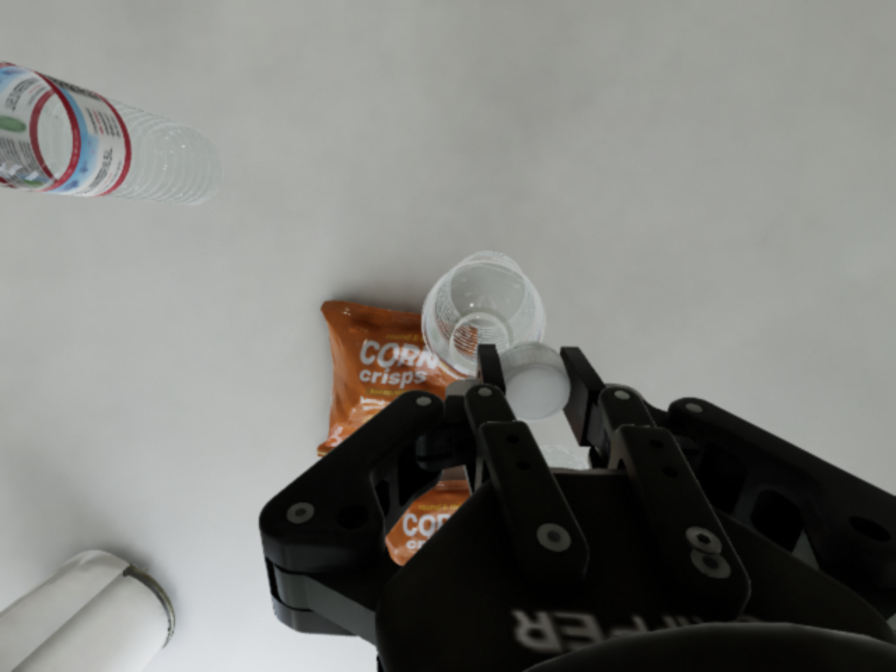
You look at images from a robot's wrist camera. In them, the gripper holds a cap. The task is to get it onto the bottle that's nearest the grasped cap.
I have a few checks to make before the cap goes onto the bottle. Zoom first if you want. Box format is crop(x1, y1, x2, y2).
crop(390, 200, 630, 440)
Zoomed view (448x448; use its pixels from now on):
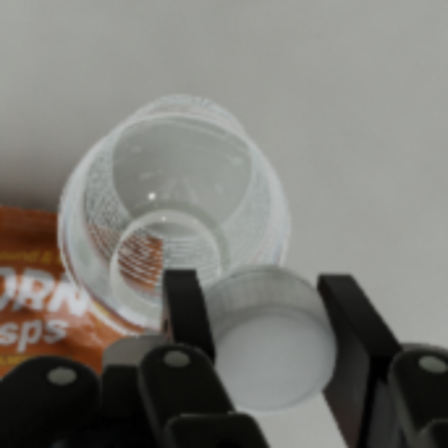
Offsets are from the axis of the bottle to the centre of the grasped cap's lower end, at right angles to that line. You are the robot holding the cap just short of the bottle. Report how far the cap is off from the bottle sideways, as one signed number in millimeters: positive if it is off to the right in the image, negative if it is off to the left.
+19 mm
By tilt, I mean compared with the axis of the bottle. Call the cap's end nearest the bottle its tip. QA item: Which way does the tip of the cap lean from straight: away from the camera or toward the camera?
The tip leans 17° toward the camera.
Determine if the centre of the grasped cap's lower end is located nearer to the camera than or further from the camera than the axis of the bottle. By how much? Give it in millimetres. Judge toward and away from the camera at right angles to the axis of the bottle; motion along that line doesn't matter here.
Further, 9 mm
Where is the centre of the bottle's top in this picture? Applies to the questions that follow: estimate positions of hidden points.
(167, 261)
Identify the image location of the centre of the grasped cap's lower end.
(256, 321)
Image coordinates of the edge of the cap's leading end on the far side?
(256, 375)
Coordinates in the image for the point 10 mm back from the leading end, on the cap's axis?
(263, 350)
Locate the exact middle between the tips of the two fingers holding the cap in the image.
(251, 310)
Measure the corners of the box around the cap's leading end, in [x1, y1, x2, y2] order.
[189, 264, 324, 374]
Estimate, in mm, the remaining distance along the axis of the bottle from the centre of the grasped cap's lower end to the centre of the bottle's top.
Hard to tell when looking along the axis: roughly 19 to 38 mm. A look from the side would help.
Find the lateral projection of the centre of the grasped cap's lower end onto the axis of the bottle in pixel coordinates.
(163, 286)
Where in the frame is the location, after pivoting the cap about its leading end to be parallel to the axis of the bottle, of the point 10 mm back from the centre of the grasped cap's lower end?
(260, 337)
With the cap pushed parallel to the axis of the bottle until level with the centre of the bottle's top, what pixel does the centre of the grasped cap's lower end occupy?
(250, 292)
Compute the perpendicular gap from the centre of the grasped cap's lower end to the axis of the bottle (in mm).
21 mm
